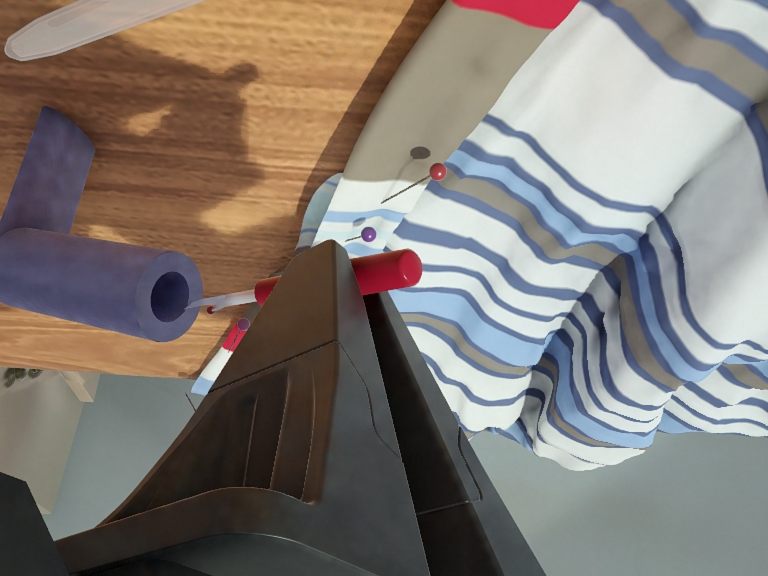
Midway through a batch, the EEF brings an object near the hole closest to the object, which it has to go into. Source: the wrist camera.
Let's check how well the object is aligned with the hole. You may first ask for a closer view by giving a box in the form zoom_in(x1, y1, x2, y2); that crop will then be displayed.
zoom_in(140, 240, 300, 400)
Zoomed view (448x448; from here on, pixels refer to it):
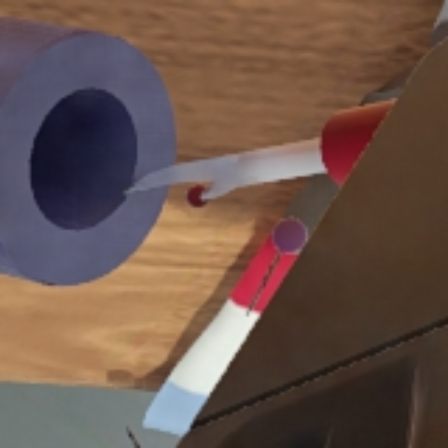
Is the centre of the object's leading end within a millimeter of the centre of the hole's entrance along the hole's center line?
yes
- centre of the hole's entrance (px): x=85, y=160
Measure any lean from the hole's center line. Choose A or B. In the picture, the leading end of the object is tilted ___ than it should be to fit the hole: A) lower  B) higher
A
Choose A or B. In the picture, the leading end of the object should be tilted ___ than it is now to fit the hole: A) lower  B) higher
B
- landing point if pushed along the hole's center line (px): x=115, y=188
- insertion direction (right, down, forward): [-0.85, -0.14, 0.50]
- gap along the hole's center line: 0.7 mm
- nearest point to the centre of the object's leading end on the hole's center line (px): x=92, y=161
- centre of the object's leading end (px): x=122, y=189
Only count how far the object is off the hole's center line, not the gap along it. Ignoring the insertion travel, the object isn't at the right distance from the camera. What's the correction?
Bring it closer to the camera.
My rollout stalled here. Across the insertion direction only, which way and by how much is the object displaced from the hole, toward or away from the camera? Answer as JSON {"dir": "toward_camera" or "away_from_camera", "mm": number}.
{"dir": "away_from_camera", "mm": 4.0}
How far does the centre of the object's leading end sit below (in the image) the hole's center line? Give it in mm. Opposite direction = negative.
1.8
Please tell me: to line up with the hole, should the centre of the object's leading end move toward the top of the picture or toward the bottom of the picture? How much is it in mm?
up, 1.8 mm
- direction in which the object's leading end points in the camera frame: [-0.75, 0.12, 0.65]
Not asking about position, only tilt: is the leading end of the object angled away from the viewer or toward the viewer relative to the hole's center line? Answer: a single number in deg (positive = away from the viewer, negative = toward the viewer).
13
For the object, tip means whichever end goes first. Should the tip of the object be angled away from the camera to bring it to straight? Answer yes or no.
no
